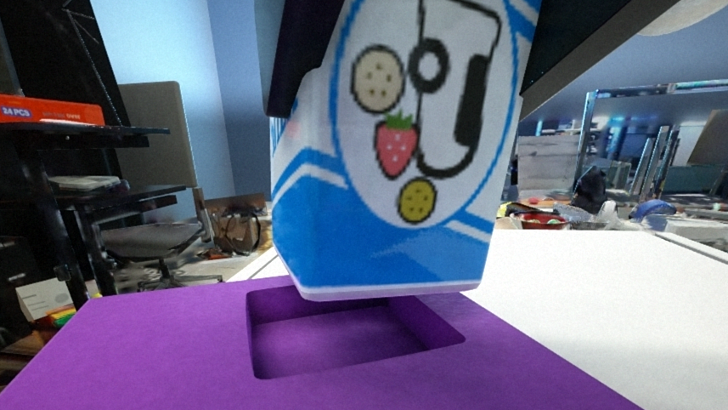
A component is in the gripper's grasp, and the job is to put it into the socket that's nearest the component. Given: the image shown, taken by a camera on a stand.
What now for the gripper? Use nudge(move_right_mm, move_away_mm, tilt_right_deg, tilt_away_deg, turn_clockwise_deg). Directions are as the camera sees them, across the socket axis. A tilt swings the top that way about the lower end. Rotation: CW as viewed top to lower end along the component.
nudge(-6.1, -5.8, -5, -2, 2)

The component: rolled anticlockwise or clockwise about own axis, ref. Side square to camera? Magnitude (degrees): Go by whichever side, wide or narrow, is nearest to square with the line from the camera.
Anticlockwise, 23°

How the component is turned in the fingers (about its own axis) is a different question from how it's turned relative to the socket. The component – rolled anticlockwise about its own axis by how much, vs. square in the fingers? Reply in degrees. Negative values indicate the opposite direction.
-1

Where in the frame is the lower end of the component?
[363, 268]

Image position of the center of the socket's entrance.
[338, 312]

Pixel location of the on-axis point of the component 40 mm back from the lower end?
[380, 71]

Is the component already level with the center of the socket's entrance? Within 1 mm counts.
No

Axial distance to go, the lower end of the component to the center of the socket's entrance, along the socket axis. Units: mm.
8.6 mm

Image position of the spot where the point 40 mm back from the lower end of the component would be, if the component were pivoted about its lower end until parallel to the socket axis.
[363, 69]

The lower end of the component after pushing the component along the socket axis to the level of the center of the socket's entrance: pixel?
[363, 301]
